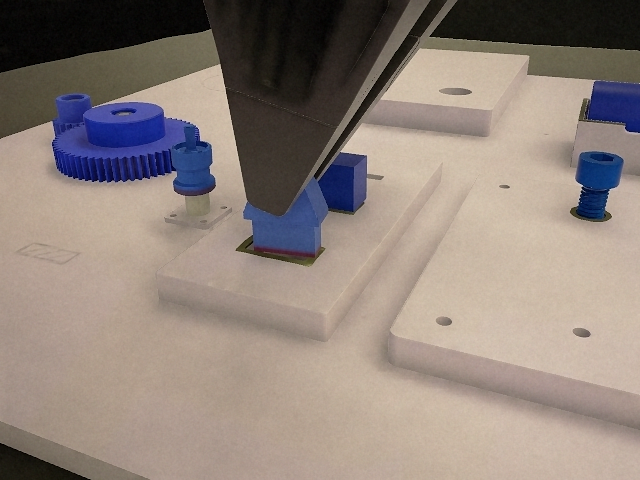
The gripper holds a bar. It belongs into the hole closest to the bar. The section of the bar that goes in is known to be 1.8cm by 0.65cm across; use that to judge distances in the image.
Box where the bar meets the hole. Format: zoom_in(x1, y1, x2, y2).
zoom_in(210, 170, 380, 340)
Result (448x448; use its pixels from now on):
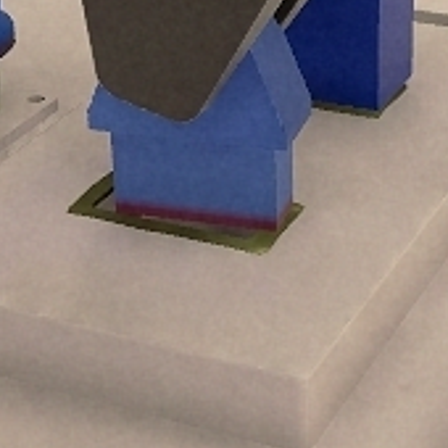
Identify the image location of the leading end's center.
(204, 208)
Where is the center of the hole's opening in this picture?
(183, 208)
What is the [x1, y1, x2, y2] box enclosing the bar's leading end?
[115, 186, 293, 231]
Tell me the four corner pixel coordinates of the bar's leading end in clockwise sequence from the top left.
(136, 186), (293, 204), (276, 231), (115, 212)
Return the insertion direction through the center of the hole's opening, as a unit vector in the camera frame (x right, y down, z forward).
[0.01, 0.89, 0.45]
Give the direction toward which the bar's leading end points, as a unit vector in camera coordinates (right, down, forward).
[0.02, 0.90, 0.44]
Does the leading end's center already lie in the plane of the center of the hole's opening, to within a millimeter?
Yes
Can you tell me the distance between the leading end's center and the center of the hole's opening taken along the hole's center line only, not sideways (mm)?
0.5 mm
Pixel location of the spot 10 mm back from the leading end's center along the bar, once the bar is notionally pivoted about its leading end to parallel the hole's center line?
(201, 123)
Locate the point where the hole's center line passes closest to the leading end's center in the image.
(183, 204)
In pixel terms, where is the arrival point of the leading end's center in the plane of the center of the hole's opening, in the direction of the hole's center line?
(204, 212)
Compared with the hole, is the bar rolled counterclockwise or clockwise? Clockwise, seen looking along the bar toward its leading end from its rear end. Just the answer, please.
Counterclockwise
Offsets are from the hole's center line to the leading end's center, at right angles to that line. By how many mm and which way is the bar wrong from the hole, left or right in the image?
2.3 mm right
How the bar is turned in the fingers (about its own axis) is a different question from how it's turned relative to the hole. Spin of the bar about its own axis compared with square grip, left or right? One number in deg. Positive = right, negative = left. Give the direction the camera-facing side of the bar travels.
+7
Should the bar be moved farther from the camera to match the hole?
Yes
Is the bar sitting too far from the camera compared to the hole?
No
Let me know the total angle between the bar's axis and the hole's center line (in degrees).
1 degree
